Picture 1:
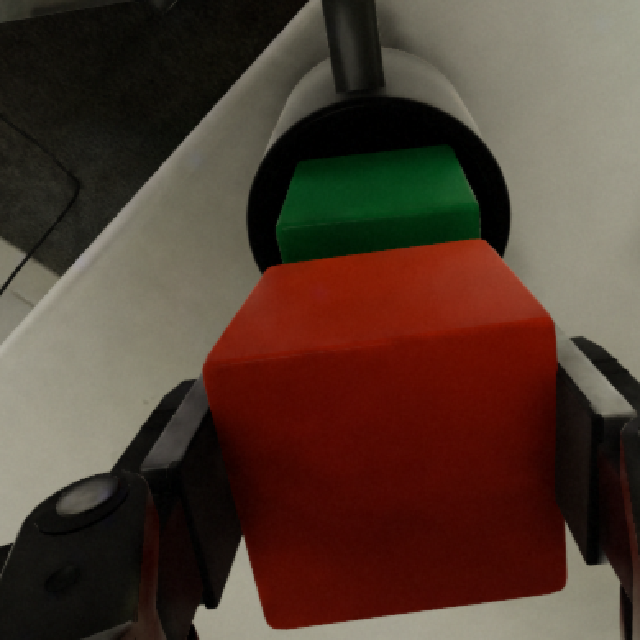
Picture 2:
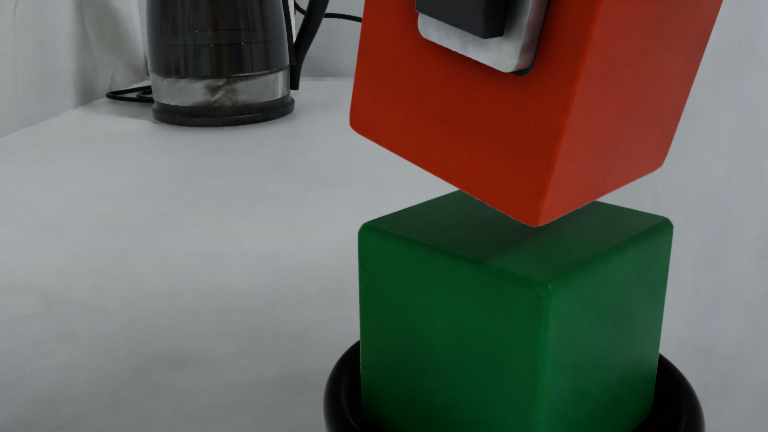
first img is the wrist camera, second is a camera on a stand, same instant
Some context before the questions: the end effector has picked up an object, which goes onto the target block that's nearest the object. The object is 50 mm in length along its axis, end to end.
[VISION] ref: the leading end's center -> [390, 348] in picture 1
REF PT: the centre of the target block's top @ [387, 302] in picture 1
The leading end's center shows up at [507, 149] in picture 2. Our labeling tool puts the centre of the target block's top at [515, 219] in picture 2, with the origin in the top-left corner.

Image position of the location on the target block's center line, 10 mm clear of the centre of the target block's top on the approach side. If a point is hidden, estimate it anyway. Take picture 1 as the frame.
[389, 324]
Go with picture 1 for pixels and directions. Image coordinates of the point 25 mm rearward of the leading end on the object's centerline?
[393, 403]
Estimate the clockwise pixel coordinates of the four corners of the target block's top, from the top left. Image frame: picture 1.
[272, 227], [481, 204], [483, 364], [309, 383]
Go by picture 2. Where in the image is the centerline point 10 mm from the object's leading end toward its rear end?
[517, 105]
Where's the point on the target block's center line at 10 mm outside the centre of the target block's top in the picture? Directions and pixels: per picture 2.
[517, 175]
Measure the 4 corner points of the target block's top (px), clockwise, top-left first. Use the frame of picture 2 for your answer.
[353, 222], [495, 174], [678, 217], [547, 287]
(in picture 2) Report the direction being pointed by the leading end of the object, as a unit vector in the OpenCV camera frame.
[-0.14, 0.86, 0.49]
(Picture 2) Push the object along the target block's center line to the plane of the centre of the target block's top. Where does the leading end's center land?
[504, 216]
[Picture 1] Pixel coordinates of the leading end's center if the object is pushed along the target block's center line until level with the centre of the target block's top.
[387, 312]
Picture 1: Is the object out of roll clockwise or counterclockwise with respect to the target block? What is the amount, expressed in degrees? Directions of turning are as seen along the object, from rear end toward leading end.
1° counterclockwise
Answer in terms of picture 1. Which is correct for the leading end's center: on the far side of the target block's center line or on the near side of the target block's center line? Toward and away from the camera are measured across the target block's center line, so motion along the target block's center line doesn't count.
far side
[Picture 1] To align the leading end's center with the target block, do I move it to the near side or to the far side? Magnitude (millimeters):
3.2 mm to the near side
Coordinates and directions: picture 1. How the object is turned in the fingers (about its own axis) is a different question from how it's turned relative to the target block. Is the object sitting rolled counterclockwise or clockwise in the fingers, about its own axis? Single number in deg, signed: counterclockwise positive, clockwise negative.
1
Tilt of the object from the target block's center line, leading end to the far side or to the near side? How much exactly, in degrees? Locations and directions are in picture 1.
14° to the far side
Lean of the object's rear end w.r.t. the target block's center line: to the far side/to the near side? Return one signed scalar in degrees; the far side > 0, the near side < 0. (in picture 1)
-14
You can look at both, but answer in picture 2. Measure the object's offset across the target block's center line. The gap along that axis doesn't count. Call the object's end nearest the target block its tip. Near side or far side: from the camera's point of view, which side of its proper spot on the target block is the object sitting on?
Far side
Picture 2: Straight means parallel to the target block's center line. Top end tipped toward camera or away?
toward
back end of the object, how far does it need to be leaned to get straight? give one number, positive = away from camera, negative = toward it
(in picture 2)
+9°
